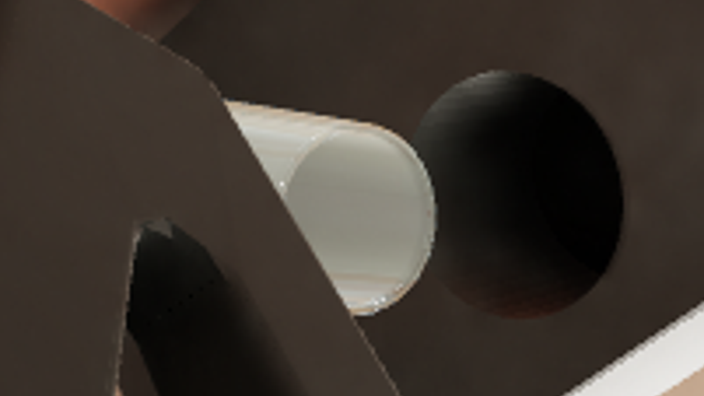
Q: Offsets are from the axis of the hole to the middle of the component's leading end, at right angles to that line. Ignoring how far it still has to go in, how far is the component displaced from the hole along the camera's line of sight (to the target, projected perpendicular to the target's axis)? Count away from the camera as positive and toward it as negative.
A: +1.9 mm
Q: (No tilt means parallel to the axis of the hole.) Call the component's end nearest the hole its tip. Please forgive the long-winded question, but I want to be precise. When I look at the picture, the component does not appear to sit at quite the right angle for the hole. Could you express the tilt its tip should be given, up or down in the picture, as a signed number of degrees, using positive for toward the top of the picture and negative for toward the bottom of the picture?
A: +9.0°
